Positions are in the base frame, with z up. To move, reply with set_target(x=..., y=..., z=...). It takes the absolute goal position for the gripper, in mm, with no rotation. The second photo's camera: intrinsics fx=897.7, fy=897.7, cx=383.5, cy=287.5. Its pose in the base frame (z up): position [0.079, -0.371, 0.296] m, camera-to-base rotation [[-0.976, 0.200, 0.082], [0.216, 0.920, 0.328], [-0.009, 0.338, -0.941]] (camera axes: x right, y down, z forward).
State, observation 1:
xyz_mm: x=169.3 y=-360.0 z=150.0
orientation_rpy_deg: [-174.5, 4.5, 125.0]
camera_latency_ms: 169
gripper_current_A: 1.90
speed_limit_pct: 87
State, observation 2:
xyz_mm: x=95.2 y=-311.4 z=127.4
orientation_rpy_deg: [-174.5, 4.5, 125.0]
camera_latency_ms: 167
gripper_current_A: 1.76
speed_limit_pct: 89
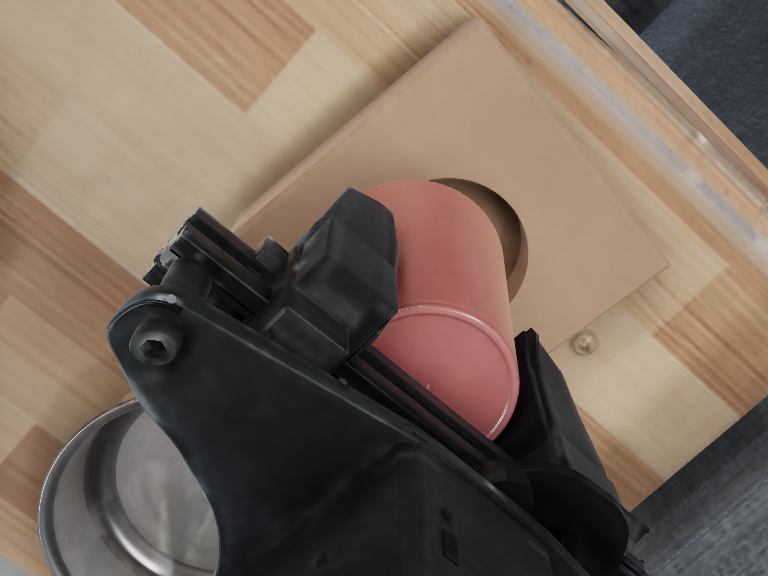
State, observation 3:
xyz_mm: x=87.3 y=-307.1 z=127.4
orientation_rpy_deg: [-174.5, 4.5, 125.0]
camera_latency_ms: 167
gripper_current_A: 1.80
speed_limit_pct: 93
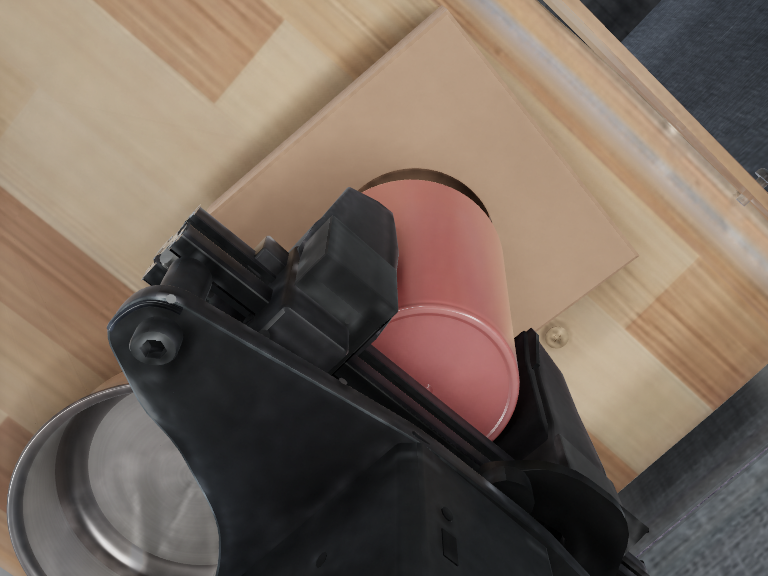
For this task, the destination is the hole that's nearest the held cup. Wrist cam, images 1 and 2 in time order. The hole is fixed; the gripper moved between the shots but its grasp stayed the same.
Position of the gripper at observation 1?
x=169.3 y=-360.0 z=150.0

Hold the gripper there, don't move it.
set_target(x=87.3, y=-307.1, z=127.4)
